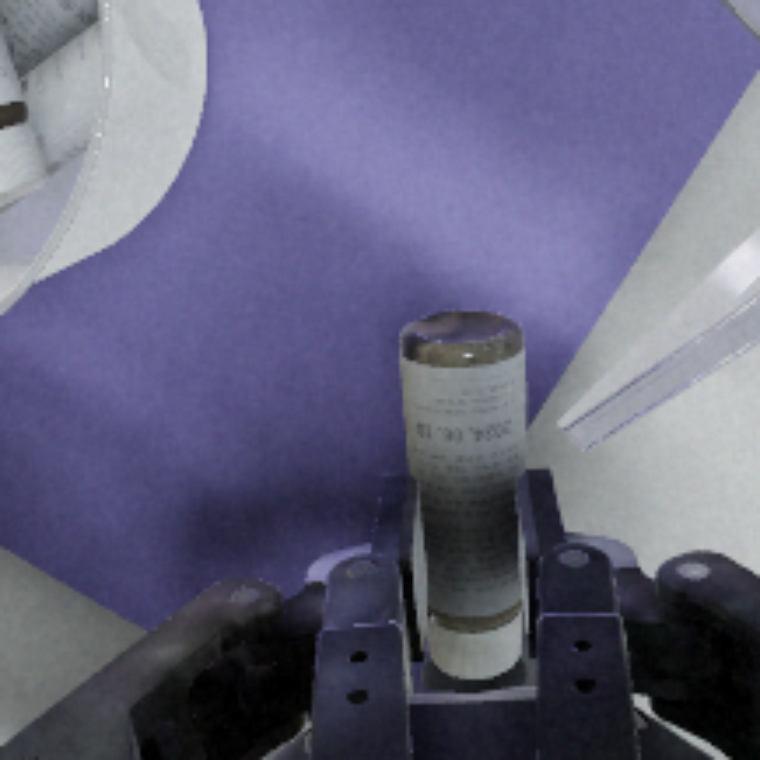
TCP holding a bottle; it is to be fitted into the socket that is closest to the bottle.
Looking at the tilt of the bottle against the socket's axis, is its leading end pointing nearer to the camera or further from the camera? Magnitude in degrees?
Further, 8 degrees
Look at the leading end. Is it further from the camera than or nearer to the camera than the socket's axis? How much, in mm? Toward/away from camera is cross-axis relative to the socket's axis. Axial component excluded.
Further, 0.6 mm
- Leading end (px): [475, 651]
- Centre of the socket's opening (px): [474, 673]
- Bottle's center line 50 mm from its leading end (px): [467, 456]
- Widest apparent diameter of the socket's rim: 107 px
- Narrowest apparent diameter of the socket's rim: 57 px
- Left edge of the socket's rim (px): [420, 675]
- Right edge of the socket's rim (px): [527, 671]
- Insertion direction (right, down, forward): [0.05, 0.89, 0.45]
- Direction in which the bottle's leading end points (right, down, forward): [0.05, 0.83, 0.56]
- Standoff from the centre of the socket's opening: 5.4 mm
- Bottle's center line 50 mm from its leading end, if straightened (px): [468, 444]
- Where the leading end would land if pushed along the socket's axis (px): [476, 671]
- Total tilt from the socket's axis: 8 degrees
